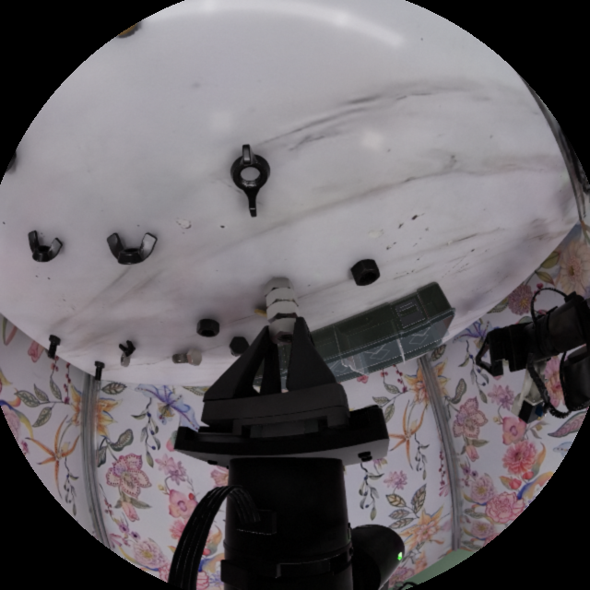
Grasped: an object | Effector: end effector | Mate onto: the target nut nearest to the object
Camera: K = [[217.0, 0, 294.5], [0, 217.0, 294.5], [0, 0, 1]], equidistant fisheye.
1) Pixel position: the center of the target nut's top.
[284, 321]
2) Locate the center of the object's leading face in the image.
[284, 324]
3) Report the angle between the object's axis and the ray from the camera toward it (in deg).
63°
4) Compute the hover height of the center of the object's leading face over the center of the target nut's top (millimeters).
4.5 mm
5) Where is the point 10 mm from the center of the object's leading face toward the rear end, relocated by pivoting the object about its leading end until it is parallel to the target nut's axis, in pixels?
[286, 336]
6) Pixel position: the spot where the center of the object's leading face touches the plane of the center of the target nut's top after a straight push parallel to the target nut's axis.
[284, 319]
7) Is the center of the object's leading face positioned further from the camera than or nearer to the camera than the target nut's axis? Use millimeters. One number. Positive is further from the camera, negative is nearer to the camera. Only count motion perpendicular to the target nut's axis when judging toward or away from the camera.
-2.9
